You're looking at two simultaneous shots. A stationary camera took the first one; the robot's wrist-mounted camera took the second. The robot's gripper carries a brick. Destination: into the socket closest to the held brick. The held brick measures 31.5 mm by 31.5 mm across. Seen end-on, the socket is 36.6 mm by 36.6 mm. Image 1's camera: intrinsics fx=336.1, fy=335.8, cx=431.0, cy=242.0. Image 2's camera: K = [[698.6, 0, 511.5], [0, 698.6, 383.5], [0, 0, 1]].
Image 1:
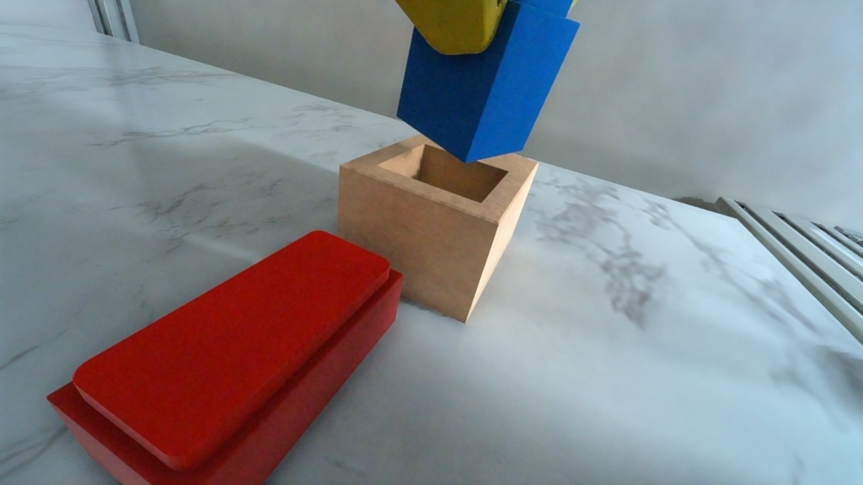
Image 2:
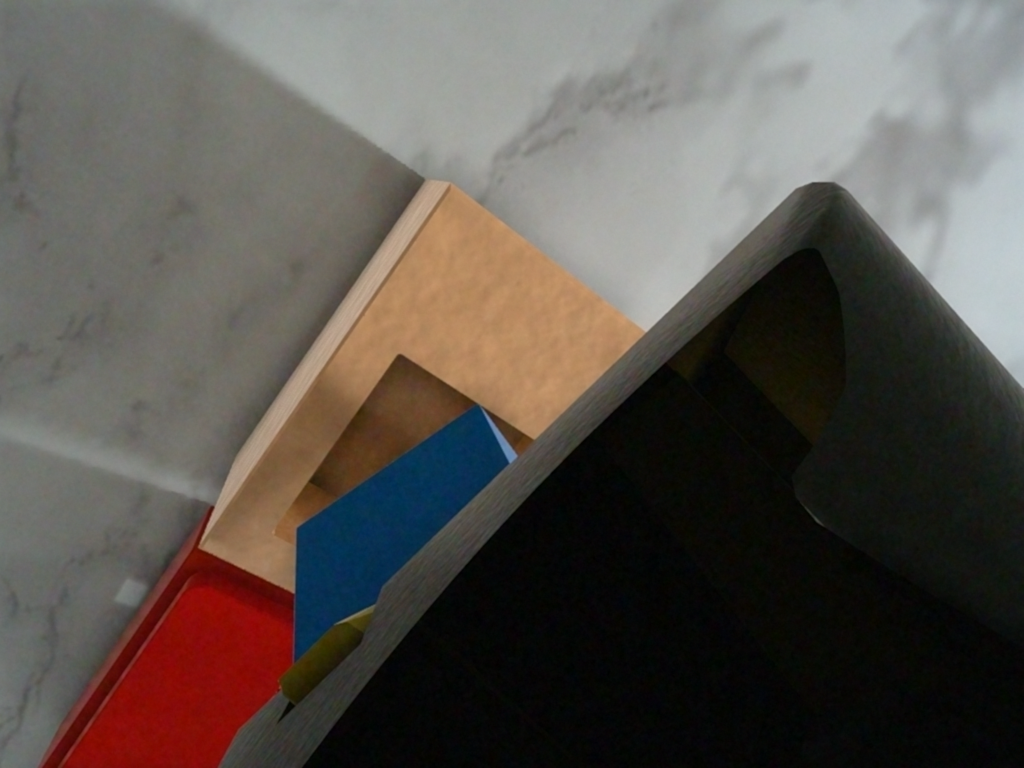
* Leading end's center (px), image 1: [460, 134]
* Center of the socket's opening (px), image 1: [448, 168]
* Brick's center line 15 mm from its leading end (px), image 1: [476, 87]
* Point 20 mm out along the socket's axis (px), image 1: [461, 110]
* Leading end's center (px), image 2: [447, 534]
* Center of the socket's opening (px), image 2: [427, 498]
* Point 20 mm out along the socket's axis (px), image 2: [441, 560]
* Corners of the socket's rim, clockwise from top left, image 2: [398, 352], [574, 465], [453, 625], [270, 533]
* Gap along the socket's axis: 12.5 mm
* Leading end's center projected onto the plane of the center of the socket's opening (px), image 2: [438, 498]
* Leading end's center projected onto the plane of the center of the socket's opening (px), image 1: [452, 169]
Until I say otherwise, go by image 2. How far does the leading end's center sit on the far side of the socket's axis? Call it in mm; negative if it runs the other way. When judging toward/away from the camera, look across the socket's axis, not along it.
+0.4
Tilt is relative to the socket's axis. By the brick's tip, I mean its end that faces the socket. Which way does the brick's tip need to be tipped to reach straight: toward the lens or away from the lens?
Away from the lens, by 7°.
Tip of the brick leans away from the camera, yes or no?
No
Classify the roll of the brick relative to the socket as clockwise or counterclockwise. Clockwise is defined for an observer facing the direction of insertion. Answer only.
Clockwise
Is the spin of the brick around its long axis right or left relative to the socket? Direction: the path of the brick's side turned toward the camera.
Right
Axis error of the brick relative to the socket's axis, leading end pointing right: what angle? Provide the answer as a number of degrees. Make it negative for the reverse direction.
-2
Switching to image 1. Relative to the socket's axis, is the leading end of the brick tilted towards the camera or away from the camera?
Away
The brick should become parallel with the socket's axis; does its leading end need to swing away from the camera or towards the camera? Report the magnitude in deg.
6 degrees towards
